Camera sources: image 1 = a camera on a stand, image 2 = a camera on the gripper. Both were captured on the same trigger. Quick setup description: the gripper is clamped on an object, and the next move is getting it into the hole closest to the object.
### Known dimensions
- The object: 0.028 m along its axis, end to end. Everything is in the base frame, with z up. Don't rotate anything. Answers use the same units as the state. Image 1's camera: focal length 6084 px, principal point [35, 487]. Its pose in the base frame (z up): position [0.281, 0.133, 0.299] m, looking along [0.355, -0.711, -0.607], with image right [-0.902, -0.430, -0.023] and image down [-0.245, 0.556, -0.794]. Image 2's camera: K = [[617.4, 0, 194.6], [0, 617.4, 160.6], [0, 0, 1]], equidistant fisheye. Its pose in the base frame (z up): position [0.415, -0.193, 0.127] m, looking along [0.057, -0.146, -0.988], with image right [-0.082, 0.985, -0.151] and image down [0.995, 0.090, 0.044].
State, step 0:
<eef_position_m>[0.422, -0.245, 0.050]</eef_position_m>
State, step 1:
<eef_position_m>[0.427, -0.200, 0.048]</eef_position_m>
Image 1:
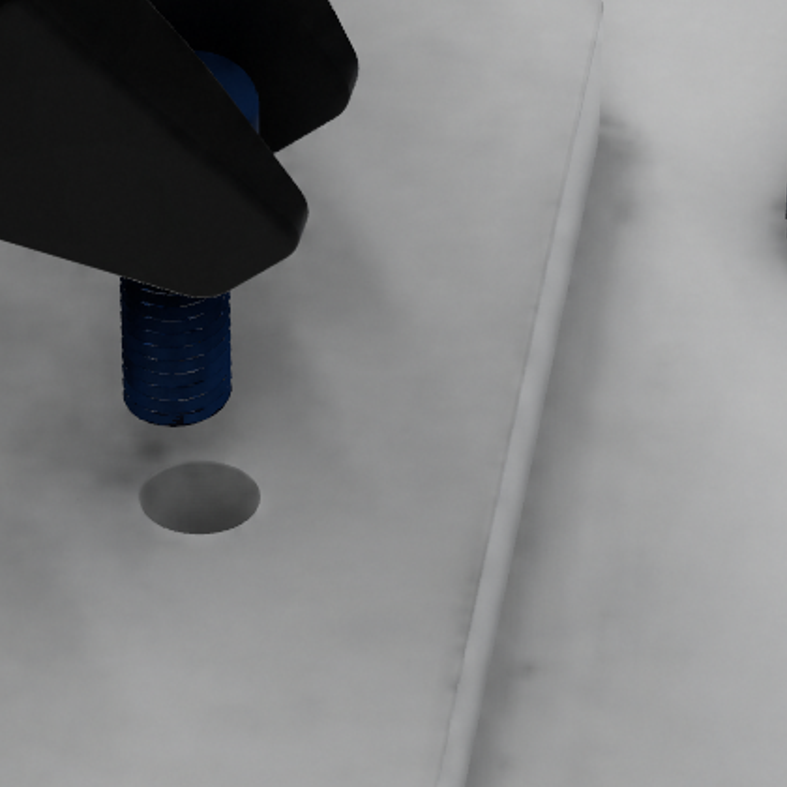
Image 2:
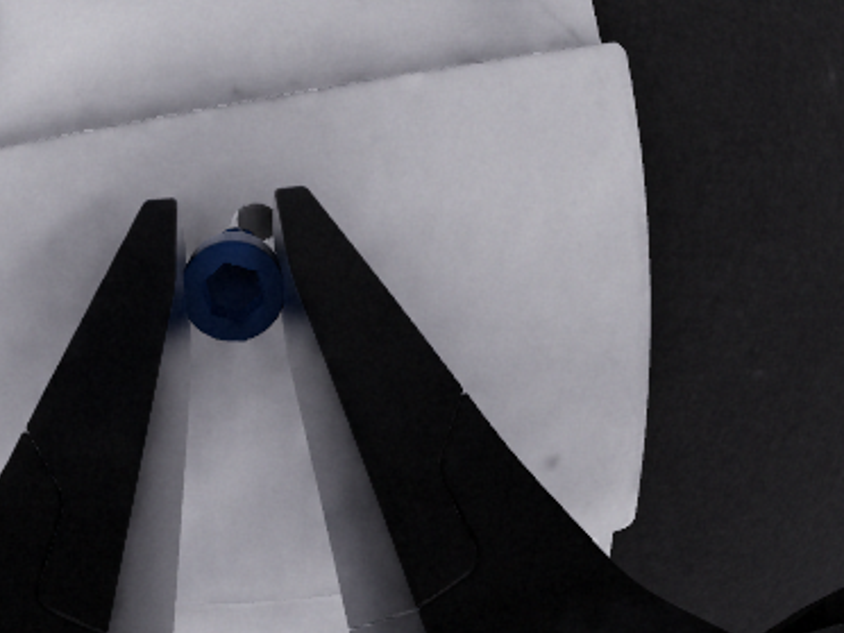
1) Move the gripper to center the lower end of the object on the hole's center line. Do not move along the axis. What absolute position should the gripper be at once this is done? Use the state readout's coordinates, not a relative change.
[0.424, -0.198, 0.048]
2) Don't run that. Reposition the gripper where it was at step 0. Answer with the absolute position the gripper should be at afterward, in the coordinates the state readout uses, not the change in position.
[0.422, -0.245, 0.050]
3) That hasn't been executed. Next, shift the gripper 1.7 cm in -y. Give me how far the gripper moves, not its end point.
[0.000, -0.017, 0.000]
